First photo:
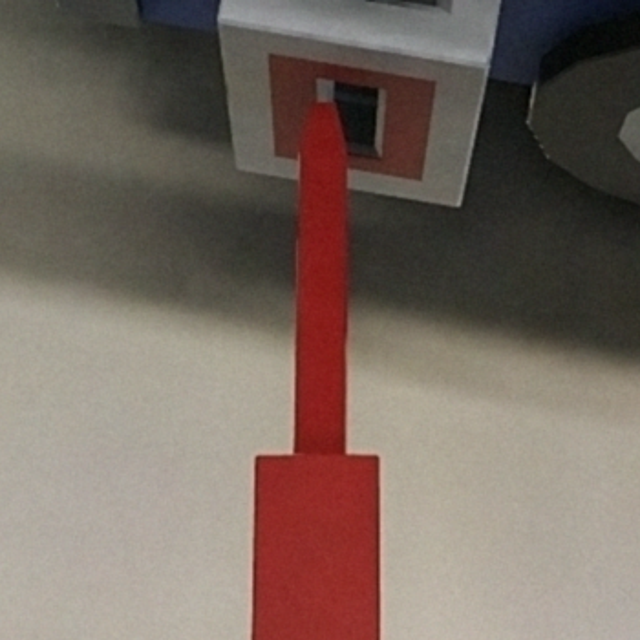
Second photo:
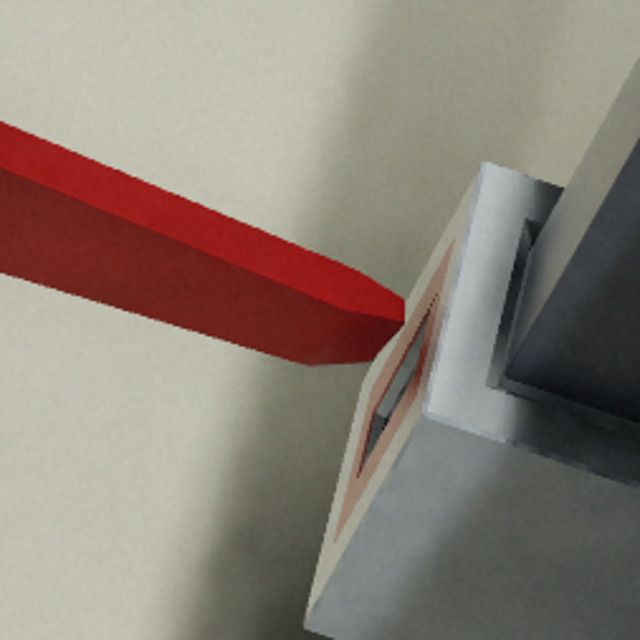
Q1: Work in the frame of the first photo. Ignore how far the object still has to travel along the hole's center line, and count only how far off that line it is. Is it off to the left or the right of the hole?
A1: left
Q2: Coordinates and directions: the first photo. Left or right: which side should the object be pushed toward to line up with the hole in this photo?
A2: right
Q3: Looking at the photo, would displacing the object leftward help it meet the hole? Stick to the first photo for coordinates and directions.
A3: No
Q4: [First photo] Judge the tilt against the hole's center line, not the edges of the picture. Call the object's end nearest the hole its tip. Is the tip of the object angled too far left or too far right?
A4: Too far left
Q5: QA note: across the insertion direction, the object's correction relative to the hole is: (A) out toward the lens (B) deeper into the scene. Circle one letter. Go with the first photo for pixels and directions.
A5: B
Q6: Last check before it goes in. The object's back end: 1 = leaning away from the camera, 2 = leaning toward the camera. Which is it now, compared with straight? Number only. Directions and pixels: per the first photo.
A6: 2
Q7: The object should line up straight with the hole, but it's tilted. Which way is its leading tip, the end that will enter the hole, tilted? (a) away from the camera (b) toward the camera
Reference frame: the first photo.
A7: a
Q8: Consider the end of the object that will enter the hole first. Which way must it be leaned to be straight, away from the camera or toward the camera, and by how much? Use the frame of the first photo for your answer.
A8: Toward the camera, 12°
